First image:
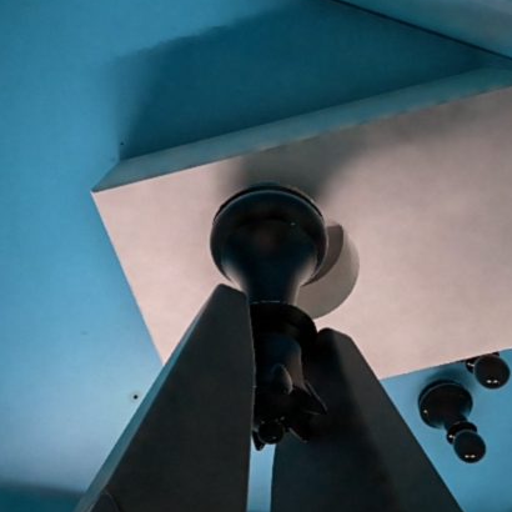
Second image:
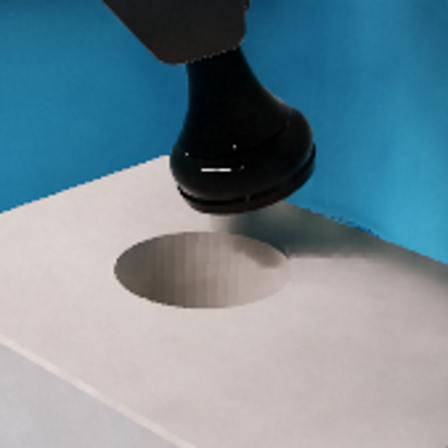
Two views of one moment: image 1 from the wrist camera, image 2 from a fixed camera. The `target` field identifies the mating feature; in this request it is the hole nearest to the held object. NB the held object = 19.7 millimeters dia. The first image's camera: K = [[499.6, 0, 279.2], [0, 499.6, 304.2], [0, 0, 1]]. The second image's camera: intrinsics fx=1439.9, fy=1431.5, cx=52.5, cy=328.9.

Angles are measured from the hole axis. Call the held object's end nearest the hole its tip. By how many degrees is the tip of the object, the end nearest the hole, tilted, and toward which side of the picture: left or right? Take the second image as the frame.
16.1° to the right
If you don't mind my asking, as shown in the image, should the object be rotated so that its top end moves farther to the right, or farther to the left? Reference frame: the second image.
Its top end should move 16.1° farther to the right.
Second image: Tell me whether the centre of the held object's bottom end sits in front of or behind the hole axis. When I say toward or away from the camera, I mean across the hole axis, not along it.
behind
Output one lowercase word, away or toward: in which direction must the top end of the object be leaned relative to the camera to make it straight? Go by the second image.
away
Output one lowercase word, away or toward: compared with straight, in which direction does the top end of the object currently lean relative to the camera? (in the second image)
toward
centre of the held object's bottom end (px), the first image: (268, 228)
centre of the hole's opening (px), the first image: (301, 270)
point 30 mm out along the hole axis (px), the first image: (325, 351)
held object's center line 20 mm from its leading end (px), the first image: (269, 310)
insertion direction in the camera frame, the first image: [-0.08, -0.46, 0.88]
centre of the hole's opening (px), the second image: (202, 268)
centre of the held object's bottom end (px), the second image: (249, 179)
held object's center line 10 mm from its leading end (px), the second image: (230, 116)
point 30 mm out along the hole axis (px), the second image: (206, 50)
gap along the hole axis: 8 mm
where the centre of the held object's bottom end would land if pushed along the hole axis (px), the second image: (247, 231)
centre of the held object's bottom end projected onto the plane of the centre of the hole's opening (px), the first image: (266, 214)
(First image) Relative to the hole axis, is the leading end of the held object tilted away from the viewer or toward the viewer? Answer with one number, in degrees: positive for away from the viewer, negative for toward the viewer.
-16.0
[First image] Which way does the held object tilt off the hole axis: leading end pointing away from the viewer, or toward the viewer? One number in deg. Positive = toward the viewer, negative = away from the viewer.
16.0
